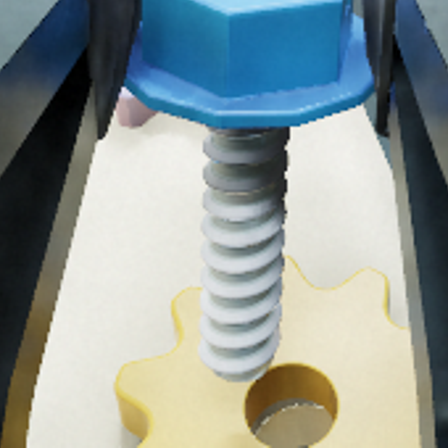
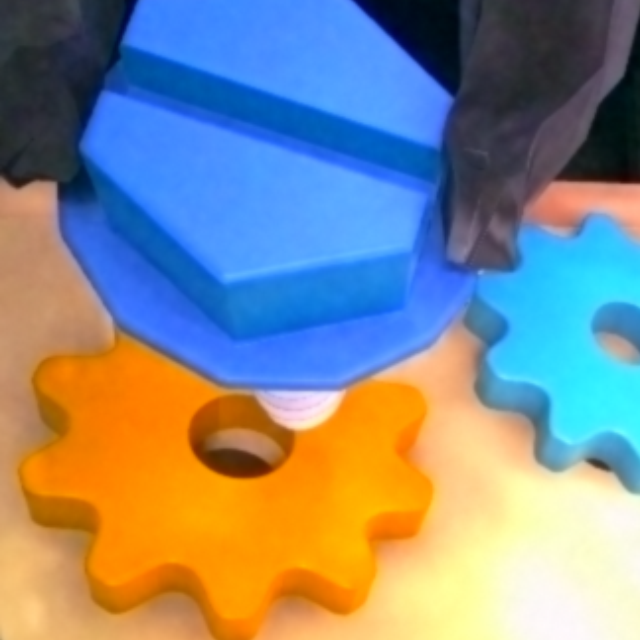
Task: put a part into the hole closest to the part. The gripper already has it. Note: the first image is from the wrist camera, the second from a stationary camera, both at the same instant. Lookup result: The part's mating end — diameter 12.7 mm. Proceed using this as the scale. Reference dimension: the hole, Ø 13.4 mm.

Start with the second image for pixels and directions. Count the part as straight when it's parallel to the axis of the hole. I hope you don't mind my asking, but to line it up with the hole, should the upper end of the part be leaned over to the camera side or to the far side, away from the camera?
Far side
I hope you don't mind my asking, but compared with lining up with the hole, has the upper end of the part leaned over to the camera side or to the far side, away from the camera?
Camera side
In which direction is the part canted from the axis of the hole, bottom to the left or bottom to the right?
right
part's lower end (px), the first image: [239, 354]
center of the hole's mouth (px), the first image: [291, 406]
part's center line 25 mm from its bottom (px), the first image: [244, 201]
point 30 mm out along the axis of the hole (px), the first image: [281, 276]
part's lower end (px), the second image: [301, 391]
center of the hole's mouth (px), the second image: [242, 434]
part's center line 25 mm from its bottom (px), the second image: [294, 312]
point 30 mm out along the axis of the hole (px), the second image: [252, 294]
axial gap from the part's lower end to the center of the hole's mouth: 12.7 mm
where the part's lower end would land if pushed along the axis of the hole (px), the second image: [293, 442]
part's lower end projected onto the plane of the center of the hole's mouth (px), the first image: [244, 406]
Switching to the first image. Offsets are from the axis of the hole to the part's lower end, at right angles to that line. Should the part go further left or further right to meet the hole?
right
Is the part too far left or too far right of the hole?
left
